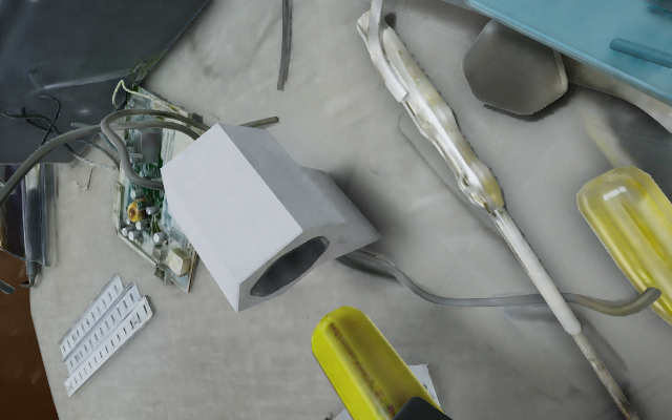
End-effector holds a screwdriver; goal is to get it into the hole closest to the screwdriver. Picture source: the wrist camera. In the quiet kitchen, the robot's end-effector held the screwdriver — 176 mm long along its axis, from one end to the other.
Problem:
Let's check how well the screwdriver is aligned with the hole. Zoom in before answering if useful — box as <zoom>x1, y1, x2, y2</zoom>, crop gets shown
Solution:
<zoom>210, 170, 460, 420</zoom>
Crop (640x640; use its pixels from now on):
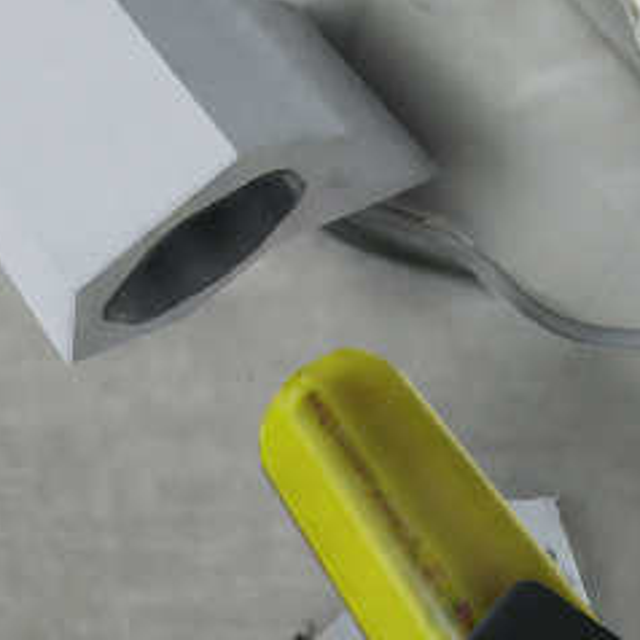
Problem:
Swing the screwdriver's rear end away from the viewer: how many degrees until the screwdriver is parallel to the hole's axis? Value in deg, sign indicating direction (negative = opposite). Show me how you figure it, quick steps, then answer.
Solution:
If it were straight, the screwdriver would be seen about 83° from end-on
It's seen about 69° from end-on
Its rear end leans 83 - 69 = 14° toward the viewer, so its leading end points away from the viewer
Final answer: 14
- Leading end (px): (302, 381)
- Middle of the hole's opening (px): (209, 248)
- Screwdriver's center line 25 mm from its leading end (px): (443, 570)
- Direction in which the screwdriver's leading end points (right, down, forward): [-0.58, -0.61, 0.54]
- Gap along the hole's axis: 19.4 mm
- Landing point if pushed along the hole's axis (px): (205, 251)
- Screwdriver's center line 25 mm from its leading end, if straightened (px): (445, 572)
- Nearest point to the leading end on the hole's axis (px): (306, 378)
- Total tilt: 14°
